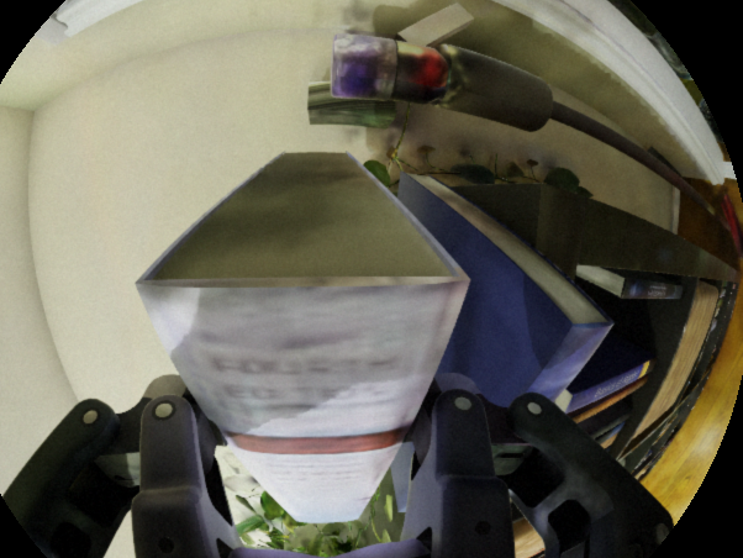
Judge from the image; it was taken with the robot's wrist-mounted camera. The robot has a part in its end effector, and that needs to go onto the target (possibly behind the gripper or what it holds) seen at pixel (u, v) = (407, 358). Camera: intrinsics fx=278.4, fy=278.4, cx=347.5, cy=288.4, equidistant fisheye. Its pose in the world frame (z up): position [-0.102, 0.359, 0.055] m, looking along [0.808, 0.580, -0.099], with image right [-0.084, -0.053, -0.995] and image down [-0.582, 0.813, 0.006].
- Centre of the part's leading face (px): [353, 343]
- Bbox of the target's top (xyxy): [371, 166, 572, 512]
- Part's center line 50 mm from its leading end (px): [280, 345]
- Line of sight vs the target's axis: 73°
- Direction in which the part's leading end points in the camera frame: [0.99, -0.02, 0.10]
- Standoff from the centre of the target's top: 47 mm
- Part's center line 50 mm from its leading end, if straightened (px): [280, 344]
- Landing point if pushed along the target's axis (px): [418, 340]

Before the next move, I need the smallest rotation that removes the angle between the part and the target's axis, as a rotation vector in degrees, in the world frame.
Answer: [1, 0, 0]

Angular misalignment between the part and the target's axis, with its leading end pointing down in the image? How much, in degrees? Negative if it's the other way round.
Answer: -1

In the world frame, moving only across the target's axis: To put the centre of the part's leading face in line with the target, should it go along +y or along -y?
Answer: +y

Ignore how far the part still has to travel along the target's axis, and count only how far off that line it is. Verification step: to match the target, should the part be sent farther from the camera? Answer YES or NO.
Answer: YES

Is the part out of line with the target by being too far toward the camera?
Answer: Yes

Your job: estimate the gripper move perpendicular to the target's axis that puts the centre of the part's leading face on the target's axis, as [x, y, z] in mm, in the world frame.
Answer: [9.4, 30.8, 0.0]
